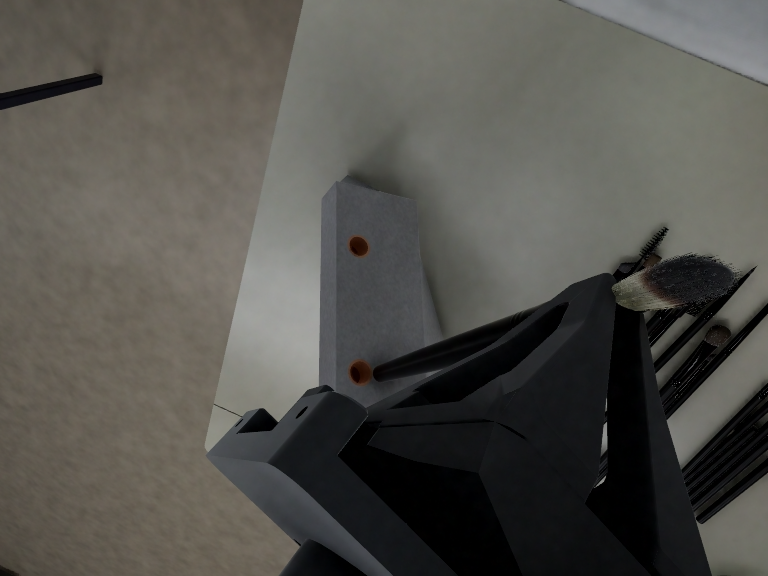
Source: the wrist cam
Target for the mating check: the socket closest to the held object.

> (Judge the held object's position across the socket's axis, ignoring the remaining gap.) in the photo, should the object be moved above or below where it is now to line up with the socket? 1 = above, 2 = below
1

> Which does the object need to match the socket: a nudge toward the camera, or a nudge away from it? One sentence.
It needs a nudge toward the camera.
